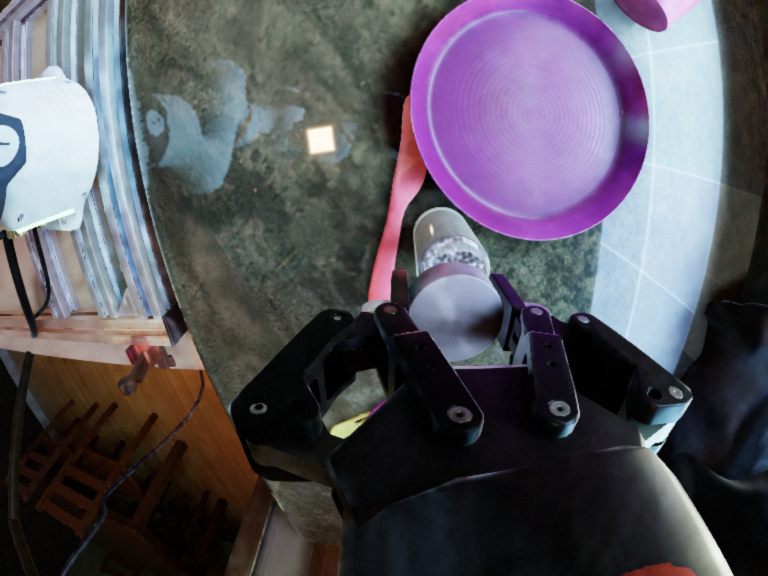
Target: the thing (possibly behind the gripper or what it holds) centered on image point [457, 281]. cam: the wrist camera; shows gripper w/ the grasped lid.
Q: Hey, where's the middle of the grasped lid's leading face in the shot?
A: [450, 305]

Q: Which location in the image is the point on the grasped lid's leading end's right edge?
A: [494, 291]

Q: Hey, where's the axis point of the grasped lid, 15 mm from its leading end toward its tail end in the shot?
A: [455, 321]

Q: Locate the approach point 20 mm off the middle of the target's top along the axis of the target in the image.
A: [462, 298]

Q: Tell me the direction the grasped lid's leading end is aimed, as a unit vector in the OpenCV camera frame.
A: [0.02, -0.41, 0.91]

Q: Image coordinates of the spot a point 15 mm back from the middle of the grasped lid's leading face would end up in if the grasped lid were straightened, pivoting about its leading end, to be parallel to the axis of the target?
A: [454, 322]

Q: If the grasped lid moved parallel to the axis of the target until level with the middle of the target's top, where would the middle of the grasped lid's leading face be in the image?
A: [444, 282]

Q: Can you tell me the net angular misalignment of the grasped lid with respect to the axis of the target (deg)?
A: 2 degrees
